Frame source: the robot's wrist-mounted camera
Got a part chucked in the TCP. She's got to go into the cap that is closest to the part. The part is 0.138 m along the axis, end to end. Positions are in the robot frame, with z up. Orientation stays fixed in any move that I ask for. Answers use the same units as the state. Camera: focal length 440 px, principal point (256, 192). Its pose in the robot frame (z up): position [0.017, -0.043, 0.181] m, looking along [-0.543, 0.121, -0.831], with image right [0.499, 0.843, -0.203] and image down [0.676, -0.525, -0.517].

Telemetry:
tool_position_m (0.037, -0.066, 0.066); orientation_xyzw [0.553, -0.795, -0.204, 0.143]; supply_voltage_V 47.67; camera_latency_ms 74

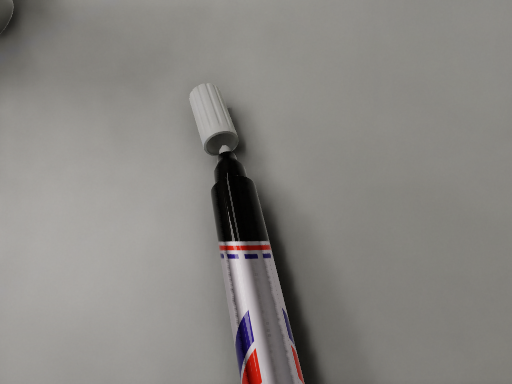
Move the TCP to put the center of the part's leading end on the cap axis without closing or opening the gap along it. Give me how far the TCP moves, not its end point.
(0.000, -0.001, -0.003)
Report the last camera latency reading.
74 ms
